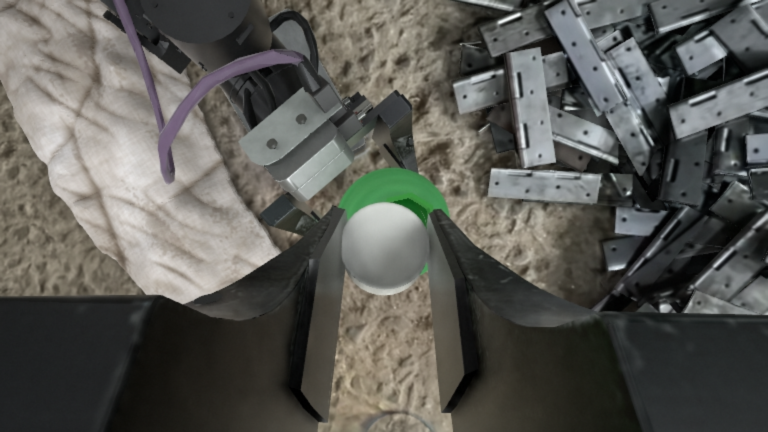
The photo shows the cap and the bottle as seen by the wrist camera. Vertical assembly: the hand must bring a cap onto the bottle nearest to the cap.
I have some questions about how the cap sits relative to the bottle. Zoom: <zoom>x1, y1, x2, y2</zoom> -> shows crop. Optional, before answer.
<zoom>270, 150, 470, 350</zoom>
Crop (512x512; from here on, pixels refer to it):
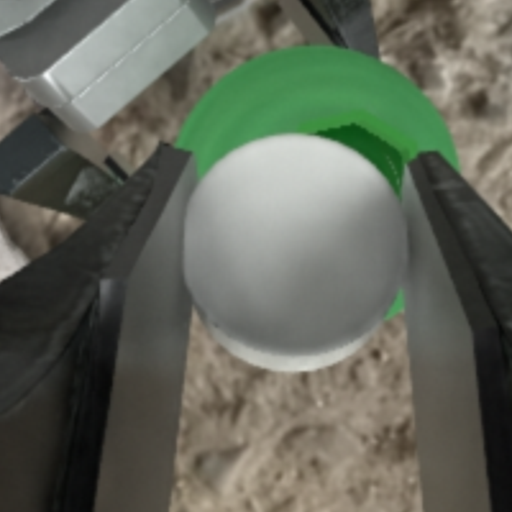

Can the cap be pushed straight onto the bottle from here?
Not yet. Swing the cap's tail end 17.3° toward the bottom of the picture, pivoting on its leading end. Shift the cap 8.8 mm to the right and 11.0 mm toward the top of the picture. Then push it straight on.

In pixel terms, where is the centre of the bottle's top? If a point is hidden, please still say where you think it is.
(349, 190)

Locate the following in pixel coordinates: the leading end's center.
(291, 266)

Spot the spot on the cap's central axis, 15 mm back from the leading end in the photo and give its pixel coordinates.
(294, 240)

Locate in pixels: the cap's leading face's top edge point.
(291, 167)

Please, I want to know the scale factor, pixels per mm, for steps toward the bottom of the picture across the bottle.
6.7

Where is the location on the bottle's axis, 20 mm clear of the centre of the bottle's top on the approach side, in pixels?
(361, 189)

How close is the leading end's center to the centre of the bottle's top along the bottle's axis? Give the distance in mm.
Hard to tell when looking along the axis: probably 0 to 13 mm. A side view would help.

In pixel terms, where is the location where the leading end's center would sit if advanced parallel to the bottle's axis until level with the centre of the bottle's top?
(290, 263)

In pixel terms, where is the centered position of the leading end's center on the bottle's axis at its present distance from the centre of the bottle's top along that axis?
(353, 189)

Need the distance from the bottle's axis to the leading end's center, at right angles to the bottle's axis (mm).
14.1 mm
